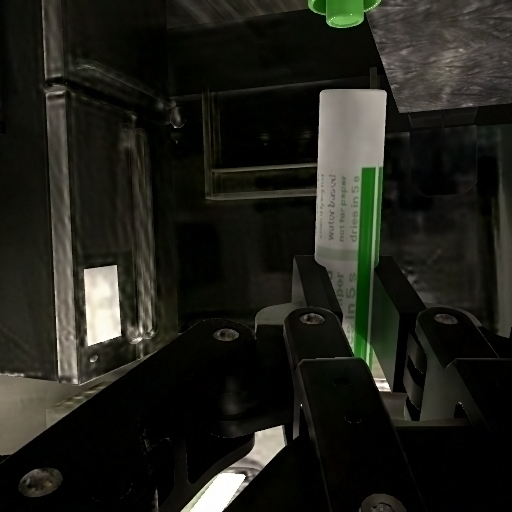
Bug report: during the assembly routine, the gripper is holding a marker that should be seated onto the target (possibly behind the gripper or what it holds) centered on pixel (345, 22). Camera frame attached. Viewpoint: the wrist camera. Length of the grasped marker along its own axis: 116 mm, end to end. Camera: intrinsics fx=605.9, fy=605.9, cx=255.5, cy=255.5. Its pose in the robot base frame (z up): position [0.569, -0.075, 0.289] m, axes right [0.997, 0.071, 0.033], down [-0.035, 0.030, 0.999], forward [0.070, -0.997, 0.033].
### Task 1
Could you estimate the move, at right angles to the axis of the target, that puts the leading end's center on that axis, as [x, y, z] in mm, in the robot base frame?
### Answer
[-1.2, -2.0, 0.0]

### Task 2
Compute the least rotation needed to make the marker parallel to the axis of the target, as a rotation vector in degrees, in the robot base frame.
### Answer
[-11, 1, 0]

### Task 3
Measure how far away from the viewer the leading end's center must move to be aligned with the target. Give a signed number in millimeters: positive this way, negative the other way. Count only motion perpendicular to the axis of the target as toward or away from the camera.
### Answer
2

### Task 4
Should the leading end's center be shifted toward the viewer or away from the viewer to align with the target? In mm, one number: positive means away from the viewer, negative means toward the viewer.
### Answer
2

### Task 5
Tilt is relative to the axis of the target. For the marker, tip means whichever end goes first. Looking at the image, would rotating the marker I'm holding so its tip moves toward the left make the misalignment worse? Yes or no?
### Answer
No

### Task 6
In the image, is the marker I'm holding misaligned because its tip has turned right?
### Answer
Yes

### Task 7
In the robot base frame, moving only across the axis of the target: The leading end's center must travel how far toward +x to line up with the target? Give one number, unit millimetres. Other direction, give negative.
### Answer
-1

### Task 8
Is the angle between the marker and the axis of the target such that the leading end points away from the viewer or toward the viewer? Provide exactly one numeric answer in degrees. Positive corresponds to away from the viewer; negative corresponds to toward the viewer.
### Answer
-10

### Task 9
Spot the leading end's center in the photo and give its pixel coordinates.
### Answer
(353, 90)

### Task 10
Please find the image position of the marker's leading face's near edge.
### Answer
(352, 88)

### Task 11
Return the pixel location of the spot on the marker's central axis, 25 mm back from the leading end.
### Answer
(349, 187)

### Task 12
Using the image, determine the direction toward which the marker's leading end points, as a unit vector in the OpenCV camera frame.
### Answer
[0.01, -0.98, -0.22]

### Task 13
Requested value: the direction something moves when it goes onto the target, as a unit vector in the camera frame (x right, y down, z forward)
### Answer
[-0.03, -1.00, -0.03]

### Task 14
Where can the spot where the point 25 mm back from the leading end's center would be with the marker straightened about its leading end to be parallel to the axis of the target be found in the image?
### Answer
(355, 188)

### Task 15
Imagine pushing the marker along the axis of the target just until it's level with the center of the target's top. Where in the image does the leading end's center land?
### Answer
(351, 19)
